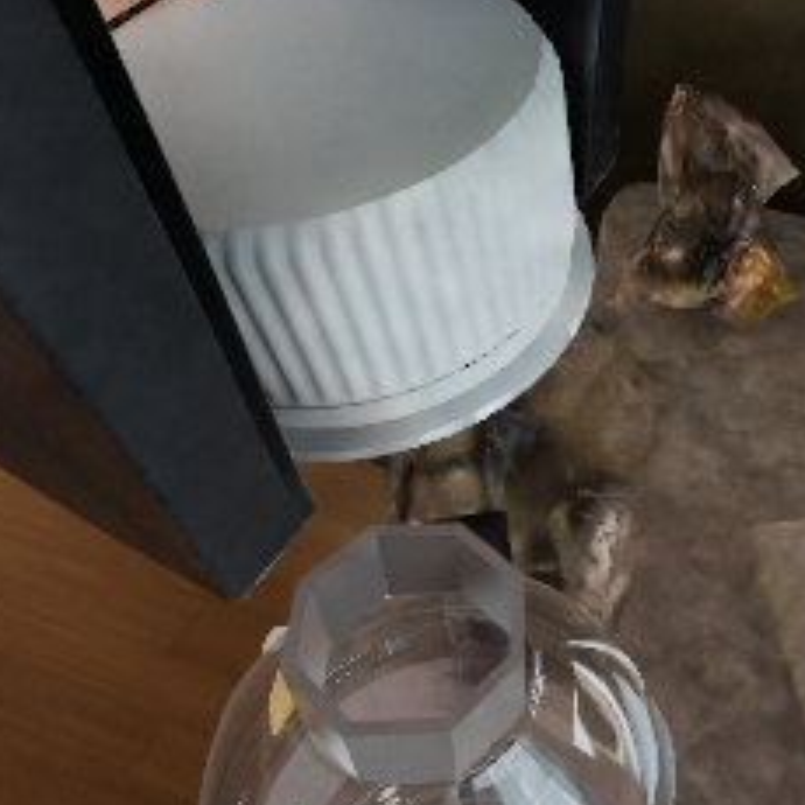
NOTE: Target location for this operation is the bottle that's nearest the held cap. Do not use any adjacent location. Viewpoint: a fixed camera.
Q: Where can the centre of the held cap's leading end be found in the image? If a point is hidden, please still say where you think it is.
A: (374, 282)
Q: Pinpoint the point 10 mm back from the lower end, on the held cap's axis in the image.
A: (330, 158)
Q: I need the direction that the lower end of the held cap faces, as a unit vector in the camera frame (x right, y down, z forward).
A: [0.05, 0.62, 0.78]
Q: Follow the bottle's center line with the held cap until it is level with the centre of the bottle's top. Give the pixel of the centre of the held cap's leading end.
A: (422, 576)
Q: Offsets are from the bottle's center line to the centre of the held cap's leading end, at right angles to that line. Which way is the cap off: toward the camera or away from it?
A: Away from the camera, 4.4 mm.
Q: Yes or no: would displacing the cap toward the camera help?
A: Yes
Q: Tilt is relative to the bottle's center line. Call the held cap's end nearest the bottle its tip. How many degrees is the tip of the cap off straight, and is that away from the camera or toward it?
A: 4°, away from the camera
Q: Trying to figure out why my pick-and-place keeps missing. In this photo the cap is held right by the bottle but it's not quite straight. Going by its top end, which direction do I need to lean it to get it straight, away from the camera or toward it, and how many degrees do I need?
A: Away from the camera, 4°
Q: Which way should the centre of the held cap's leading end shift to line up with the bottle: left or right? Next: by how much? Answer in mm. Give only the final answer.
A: 2.2 mm left
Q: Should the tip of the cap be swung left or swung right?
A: It should be swung left.
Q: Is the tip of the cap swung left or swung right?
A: It's swung right.
